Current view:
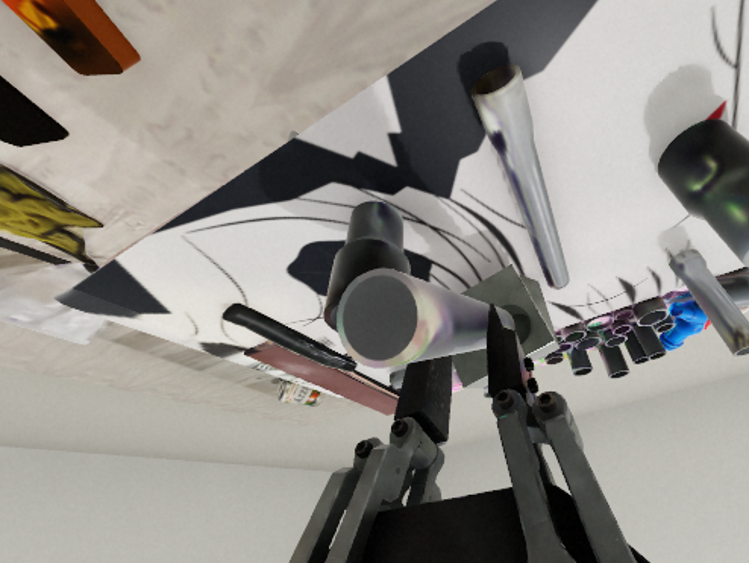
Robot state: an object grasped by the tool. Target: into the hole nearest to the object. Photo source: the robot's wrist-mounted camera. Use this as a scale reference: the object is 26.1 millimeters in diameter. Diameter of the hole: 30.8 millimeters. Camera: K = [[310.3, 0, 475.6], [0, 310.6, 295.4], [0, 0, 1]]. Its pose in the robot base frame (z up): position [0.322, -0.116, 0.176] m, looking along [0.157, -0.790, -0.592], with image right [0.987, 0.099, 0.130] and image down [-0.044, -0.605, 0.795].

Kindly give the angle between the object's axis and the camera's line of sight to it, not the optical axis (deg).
12°

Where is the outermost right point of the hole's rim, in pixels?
(531,324)

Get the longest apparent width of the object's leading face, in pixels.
38 px

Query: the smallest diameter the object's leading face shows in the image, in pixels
37 px

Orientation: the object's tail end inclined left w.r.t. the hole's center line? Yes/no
no

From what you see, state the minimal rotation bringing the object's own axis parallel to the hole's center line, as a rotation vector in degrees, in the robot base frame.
[-8, -4, 0]

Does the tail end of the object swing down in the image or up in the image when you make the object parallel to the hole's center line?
up

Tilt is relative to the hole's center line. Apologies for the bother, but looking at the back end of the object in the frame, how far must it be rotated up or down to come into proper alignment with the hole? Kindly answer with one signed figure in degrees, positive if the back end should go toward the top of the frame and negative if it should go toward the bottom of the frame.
+9°

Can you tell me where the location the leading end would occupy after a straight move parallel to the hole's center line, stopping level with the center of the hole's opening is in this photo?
(498,327)

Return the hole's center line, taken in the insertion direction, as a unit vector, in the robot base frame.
[0.45, -0.84, -0.30]

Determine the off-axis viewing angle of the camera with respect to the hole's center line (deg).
16°

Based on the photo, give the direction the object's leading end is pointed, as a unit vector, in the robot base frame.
[0.42, -0.79, -0.44]

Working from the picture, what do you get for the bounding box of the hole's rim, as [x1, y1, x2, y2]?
[488, 304, 531, 347]

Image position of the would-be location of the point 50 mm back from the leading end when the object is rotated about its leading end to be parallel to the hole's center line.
(472,311)

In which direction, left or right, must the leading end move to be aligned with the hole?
right

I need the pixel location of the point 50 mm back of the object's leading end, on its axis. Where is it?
(476,325)

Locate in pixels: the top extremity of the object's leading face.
(495,307)

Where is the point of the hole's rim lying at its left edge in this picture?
(487,327)

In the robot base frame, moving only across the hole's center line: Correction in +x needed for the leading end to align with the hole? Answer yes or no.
yes

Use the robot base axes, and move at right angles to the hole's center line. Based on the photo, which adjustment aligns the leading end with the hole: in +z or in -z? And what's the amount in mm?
+z, 1 mm

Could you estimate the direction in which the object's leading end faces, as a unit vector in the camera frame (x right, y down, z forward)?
[0.27, 0.11, 0.96]

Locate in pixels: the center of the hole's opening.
(509,325)
